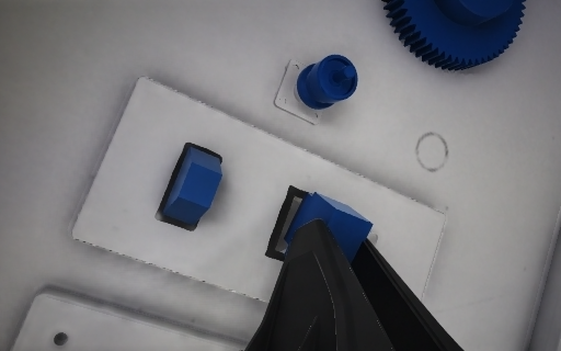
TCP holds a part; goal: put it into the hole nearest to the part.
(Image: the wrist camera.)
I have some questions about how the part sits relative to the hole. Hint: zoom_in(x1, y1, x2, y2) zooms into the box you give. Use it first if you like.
zoom_in(230, 150, 380, 300)
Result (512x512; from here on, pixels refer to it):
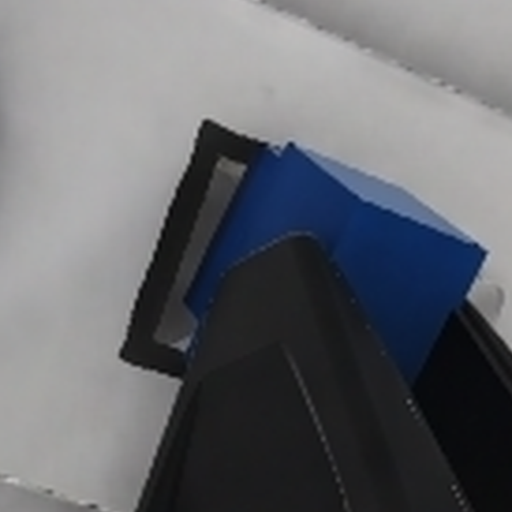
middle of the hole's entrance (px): [232, 264]
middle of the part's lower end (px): [256, 235]
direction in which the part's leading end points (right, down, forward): [-0.27, -0.24, 0.93]
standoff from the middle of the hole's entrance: 2.8 mm
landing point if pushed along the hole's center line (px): [245, 233]

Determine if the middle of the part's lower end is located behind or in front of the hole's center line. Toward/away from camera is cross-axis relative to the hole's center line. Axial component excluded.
behind

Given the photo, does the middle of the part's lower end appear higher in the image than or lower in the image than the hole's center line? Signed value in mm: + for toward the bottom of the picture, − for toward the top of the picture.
-3.0

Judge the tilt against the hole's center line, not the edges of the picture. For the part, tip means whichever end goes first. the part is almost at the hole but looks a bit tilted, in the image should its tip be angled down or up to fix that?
its tip should be angled down.
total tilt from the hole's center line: 16 degrees
